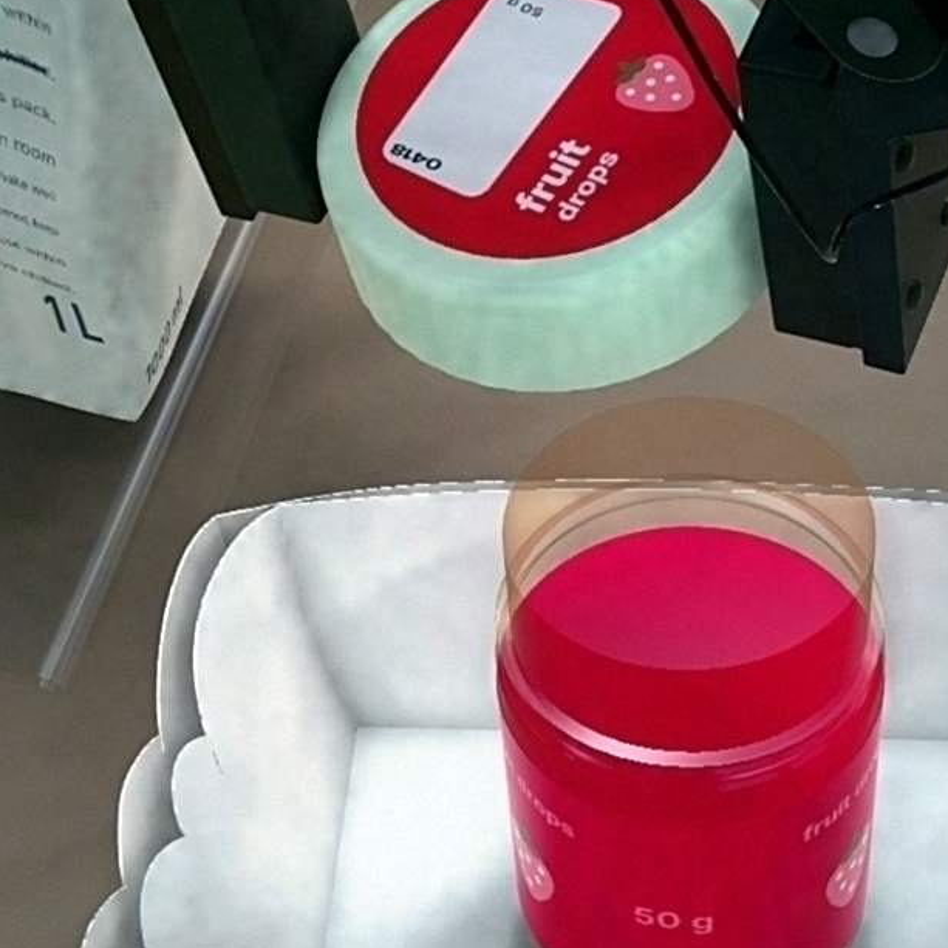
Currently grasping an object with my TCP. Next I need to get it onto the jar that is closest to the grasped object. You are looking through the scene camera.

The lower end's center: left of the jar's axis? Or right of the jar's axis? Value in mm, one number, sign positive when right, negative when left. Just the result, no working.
-13.4

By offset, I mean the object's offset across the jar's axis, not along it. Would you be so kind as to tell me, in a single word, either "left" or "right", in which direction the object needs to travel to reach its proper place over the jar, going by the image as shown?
right

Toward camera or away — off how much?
15.2 mm away from the camera.

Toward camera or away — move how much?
15.2 mm toward the camera.

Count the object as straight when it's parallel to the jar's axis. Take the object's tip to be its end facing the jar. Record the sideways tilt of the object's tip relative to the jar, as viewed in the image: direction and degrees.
Right, 7°

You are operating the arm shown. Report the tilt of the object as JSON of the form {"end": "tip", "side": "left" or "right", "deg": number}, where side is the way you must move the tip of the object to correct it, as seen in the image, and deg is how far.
{"end": "tip", "side": "left", "deg": 7}

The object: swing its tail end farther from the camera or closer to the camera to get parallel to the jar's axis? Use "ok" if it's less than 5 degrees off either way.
Farther

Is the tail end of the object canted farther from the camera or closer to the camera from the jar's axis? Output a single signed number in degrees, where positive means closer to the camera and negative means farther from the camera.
11
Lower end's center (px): (571, 204)
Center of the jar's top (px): (687, 524)
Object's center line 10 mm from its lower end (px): (558, 150)
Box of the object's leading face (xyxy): [346, 31, 802, 393]
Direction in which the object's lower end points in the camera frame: [0.20, 0.53, 0.82]
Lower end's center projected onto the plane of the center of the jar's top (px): (581, 442)
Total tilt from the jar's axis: 13 degrees
